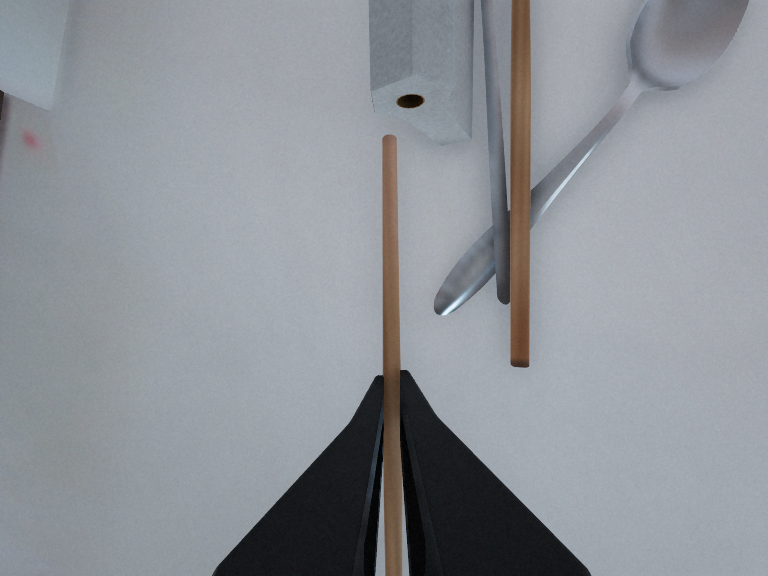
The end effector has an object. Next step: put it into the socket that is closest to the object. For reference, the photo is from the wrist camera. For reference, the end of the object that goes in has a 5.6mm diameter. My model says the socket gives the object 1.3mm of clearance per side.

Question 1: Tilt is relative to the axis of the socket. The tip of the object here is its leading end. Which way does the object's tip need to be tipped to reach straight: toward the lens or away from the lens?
Away from the lens, by 6°.

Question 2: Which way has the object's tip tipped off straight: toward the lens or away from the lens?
Toward the lens, by 6°.

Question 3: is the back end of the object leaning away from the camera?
yes

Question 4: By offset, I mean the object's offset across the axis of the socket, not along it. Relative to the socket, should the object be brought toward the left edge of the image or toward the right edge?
It should be brought toward the right edge.

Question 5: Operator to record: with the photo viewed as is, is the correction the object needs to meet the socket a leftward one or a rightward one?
Rightward

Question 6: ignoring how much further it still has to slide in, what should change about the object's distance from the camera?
make it farther

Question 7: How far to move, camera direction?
4.4 mm away from the camera.

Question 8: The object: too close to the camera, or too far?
Too close
